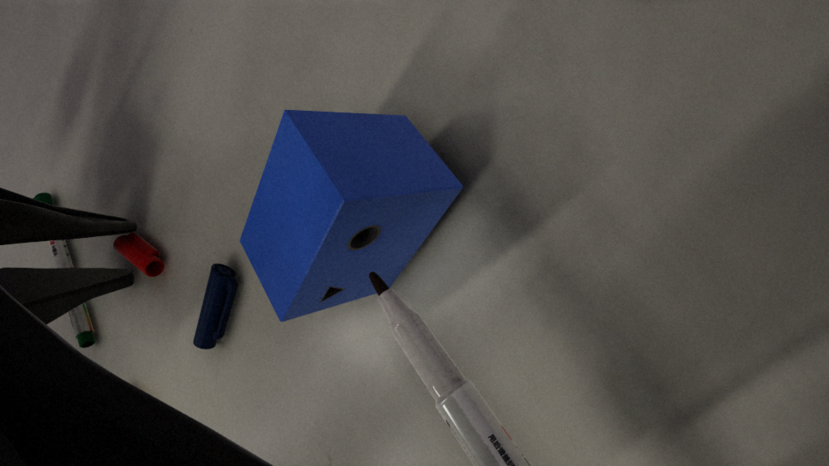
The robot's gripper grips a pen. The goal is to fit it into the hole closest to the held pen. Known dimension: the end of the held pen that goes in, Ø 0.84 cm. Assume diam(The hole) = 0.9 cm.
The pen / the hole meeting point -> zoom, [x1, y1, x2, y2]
[280, 180, 460, 360]
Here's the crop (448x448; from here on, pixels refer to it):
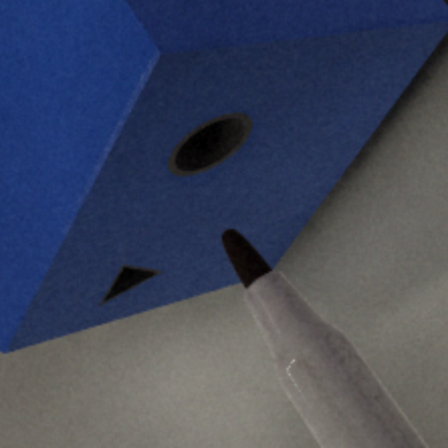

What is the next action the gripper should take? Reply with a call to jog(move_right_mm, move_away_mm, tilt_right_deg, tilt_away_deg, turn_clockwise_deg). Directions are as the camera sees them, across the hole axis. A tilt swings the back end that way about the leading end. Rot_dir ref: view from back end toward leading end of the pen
jog(3.6, 4.7, -2, -4, 0)

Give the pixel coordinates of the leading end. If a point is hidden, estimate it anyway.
(225, 231)

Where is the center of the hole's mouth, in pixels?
(210, 145)

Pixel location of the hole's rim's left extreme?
(176, 166)

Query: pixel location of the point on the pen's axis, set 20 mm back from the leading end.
(334, 388)

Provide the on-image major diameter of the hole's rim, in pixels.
80 px

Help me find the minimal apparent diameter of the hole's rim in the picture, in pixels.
36 px

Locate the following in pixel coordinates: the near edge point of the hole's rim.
(201, 129)

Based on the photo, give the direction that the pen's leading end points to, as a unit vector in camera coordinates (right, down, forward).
[-0.57, -0.75, 0.34]

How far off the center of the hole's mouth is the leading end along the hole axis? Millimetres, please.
12 mm

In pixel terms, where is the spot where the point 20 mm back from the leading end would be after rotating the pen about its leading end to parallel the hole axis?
(327, 390)

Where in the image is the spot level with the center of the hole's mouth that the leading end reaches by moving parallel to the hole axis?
(172, 146)

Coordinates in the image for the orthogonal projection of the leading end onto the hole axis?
(263, 226)
